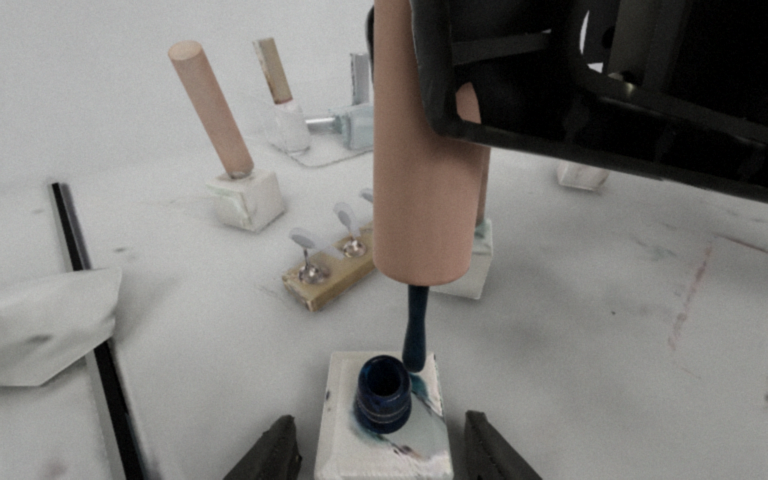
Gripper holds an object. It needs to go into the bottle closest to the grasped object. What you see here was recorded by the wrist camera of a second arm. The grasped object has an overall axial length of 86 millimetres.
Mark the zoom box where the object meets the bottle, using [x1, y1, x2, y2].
[330, 270, 510, 450]
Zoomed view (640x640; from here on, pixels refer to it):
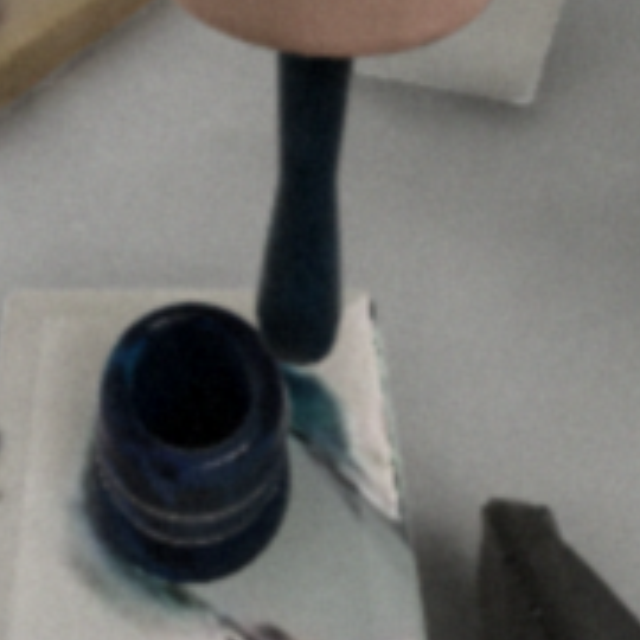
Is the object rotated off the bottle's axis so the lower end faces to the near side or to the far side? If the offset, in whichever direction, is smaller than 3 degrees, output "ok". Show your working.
If it were straight, the object would be seen about 28° from end-on
It's seen about 41° from end-on
Its tail end leans 41 - 28 = 13° to the far side, so its lower end points to the near side
Answer: near side
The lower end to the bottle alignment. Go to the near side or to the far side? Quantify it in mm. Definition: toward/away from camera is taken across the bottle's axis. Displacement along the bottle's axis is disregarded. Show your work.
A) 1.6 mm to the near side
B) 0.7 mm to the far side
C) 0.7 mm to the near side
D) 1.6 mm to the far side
Lower end at [296, 346], bottle at [191, 380]
Gap along the axis ≈ 6.5 mm
Pushed straight in, it lands at [288, 401]
Its miss has a component of 10.8 px to the near side
Scale that way ≈ 16.37 px/mm
Offset = 10.8 / 16.37 = 0.7 mm
Answer: B
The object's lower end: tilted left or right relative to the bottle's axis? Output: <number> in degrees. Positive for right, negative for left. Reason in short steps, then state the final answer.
Lower end at [296, 346]
20 mm back along its center line: [315, 51]
If it were straight, that would be at [325, 116]
The difference has a component of 10.1 px left
At about 21.84 px/mm, that's 10.1 / 21.84 = 0.5 mm
Its tail end leans asin(0.5 / 20) = 1° that way, so its lower end points right
Answer: 1
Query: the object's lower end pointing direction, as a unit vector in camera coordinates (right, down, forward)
[0.00, 0.90, 0.44]
